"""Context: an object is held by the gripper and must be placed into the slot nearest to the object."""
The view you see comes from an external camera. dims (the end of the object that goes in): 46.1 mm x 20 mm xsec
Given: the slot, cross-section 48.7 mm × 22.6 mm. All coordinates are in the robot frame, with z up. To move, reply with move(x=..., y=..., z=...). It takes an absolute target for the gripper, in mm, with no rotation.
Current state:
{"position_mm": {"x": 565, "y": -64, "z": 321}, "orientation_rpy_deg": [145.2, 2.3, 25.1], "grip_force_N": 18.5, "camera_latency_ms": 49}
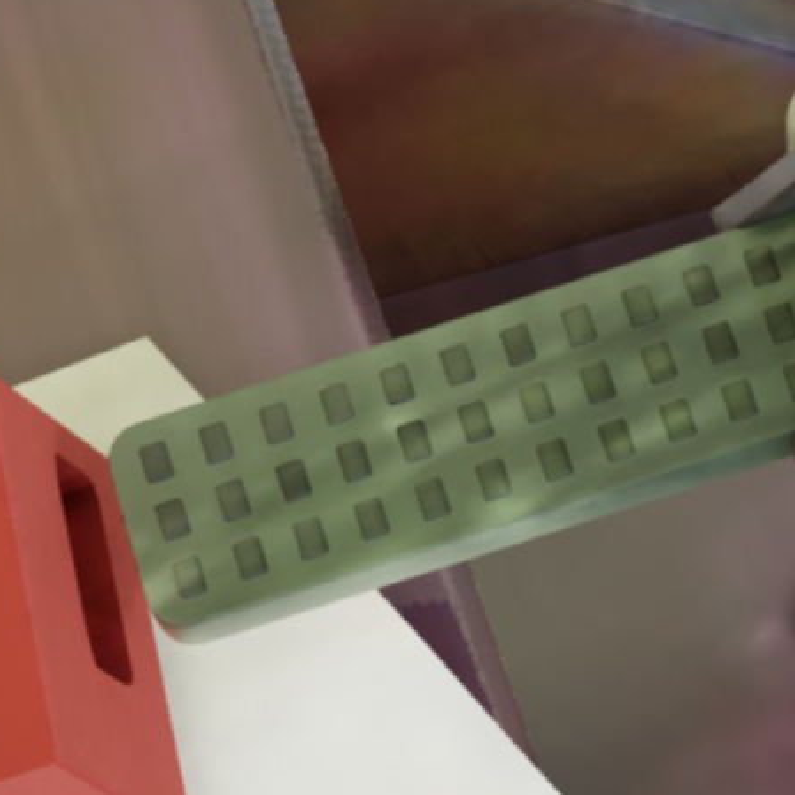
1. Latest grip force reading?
18.5 N
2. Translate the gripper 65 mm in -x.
move(x=500, y=-64, z=321)
